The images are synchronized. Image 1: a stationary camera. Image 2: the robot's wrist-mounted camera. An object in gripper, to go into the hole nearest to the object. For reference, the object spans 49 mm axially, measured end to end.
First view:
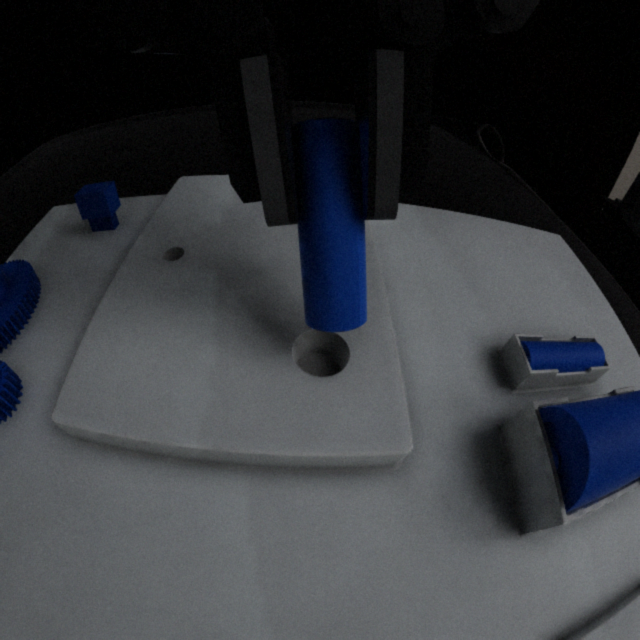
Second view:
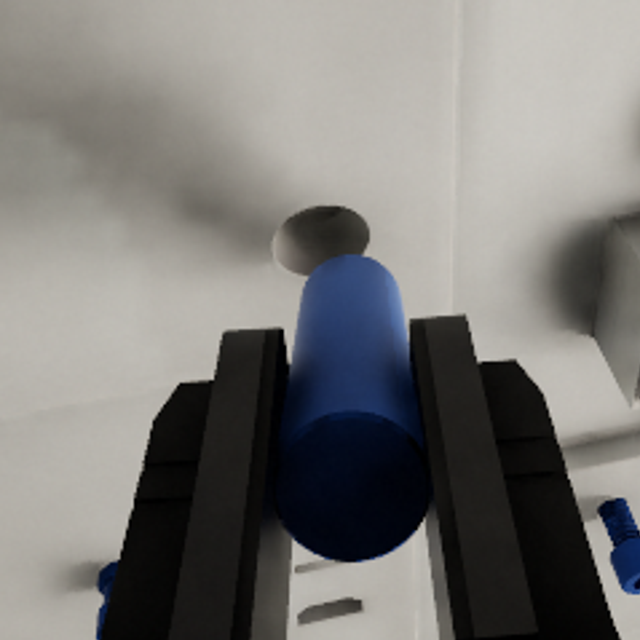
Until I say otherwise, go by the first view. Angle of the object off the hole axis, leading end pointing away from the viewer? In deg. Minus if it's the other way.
-27.6
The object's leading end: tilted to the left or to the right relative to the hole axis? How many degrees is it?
11.9° right
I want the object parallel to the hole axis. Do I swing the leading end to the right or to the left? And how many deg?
11.9° left
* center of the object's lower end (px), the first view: (336, 320)
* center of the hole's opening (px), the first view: (321, 351)
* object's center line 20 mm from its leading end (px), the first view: (332, 244)
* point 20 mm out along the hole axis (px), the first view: (328, 305)
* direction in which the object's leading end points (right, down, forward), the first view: [0.06, 0.93, 0.36]
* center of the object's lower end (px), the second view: (351, 302)
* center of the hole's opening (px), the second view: (321, 242)
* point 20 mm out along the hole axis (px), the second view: (340, 336)
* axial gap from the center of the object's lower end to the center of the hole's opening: 14.0 mm
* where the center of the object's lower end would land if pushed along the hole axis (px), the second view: (336, 239)
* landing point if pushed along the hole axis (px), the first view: (330, 351)
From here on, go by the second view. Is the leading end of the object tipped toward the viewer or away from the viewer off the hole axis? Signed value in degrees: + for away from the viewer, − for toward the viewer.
29.4
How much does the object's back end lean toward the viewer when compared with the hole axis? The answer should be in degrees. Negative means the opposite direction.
29.4
